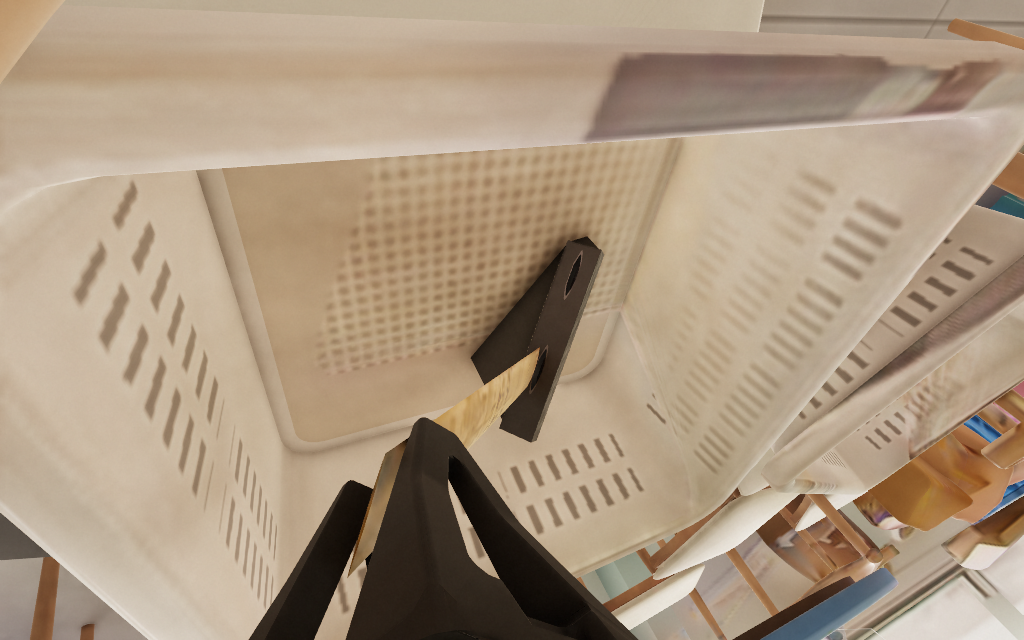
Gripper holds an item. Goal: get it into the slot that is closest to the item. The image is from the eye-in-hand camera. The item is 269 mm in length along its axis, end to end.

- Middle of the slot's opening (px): [538, 369]
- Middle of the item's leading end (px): [533, 367]
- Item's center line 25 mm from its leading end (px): [527, 372]
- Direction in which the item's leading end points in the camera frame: [0.19, -0.04, 0.98]
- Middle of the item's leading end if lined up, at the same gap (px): [537, 369]
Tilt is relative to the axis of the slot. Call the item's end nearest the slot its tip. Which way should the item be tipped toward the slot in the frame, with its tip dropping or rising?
dropping
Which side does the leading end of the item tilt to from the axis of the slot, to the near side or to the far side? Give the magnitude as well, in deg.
Far side, 8 deg
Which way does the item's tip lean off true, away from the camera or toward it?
Away
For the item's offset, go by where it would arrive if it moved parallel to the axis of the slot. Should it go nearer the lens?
Yes
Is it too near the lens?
No
